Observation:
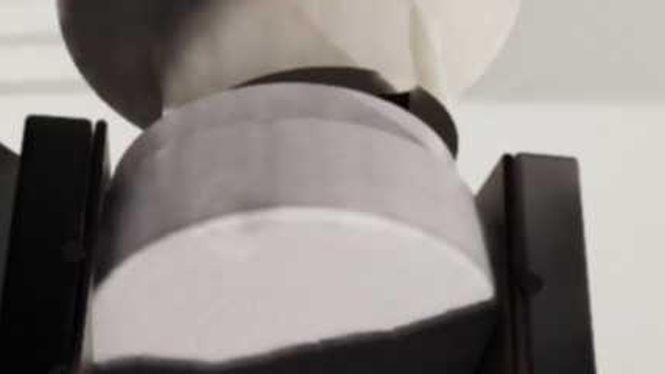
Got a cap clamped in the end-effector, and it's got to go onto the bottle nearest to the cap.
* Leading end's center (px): (284, 206)
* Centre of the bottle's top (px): (311, 164)
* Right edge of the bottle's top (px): (460, 146)
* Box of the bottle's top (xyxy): [165, 66, 458, 244]
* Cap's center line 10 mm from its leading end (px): (288, 286)
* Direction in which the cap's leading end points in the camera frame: [-0.01, -0.73, 0.68]
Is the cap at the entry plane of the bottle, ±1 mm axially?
No
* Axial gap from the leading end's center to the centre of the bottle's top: 6.7 mm
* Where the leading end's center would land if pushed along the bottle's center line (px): (279, 155)
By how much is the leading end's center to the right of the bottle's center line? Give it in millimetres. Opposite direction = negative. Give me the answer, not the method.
-3.4
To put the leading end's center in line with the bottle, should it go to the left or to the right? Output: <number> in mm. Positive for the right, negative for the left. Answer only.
3.4
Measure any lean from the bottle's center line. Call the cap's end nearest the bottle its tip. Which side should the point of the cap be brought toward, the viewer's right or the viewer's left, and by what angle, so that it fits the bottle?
The viewer's left, 3°
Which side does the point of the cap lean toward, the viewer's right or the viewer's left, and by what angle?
The viewer's right, 3°
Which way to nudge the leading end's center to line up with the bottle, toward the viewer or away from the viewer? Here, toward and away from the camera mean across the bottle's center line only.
Away
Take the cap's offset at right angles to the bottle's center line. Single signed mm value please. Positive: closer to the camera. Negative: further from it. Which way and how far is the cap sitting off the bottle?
2.3
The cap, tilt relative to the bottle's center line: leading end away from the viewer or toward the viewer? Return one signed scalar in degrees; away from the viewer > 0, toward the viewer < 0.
4
